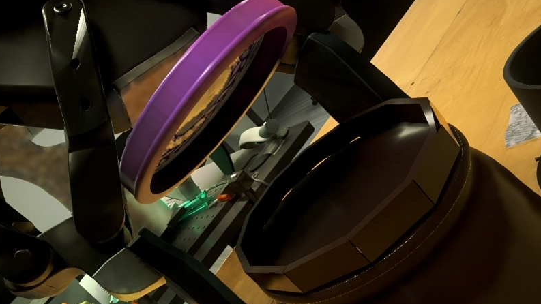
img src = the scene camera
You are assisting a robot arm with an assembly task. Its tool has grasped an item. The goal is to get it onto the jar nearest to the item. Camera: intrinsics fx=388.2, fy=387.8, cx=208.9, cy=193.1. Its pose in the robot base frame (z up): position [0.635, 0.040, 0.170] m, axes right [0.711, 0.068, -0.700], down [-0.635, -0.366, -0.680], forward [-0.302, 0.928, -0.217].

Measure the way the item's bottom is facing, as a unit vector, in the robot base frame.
[0.15, -0.27, -0.95]
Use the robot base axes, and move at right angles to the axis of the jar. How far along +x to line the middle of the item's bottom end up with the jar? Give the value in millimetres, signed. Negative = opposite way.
10.1
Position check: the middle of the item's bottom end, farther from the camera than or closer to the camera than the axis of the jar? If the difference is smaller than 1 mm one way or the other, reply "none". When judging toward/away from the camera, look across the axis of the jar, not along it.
farther
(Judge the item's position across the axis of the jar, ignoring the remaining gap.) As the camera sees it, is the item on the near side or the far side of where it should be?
the far side
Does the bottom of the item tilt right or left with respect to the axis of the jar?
right
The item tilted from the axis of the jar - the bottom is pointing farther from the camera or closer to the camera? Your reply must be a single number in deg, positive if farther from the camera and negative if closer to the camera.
-17
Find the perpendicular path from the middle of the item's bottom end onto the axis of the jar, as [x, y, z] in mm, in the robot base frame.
[10.1, -16.1, 0.0]
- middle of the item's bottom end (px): [219, 117]
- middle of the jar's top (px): [321, 180]
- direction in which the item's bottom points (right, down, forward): [0.75, 0.65, -0.09]
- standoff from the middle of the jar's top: 28.0 mm
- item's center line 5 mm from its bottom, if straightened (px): [207, 104]
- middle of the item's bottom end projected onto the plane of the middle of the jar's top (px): [284, 184]
